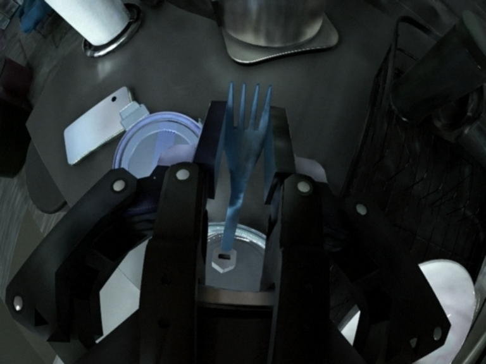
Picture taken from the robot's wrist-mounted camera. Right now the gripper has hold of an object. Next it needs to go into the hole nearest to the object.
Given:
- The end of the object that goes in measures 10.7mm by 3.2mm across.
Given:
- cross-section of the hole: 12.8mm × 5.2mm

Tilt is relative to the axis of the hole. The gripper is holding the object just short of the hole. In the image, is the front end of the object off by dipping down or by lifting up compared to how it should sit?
down
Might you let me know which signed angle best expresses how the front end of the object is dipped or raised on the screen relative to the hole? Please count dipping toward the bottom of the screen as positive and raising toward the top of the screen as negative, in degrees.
+10°
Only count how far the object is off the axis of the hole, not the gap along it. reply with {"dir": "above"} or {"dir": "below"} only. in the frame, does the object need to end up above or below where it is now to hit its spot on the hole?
{"dir": "below"}
